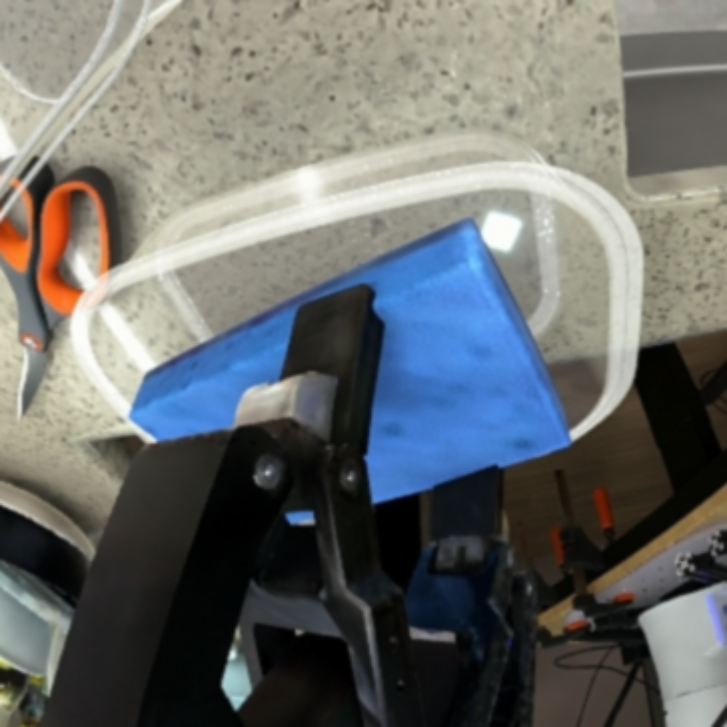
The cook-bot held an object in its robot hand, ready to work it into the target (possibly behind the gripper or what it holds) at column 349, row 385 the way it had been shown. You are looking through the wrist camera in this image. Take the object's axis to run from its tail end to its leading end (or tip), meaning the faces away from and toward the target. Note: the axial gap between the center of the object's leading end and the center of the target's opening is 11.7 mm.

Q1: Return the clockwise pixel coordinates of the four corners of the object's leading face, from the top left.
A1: (144, 370), (472, 212), (560, 394), (281, 482)

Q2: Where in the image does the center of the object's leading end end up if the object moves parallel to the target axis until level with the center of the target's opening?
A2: (352, 356)

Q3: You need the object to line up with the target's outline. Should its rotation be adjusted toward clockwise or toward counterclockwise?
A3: It should be adjusted toward clockwise.

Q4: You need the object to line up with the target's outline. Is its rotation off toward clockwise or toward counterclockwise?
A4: It's off toward counterclockwise.

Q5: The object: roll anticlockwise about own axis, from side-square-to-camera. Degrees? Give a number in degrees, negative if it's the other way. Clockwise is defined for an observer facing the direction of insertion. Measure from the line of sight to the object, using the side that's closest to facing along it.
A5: 35

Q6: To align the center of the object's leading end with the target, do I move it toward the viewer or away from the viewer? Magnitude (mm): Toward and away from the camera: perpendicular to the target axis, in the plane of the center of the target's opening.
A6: Away, 13.6 mm

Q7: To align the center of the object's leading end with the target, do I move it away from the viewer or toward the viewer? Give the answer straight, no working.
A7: Away
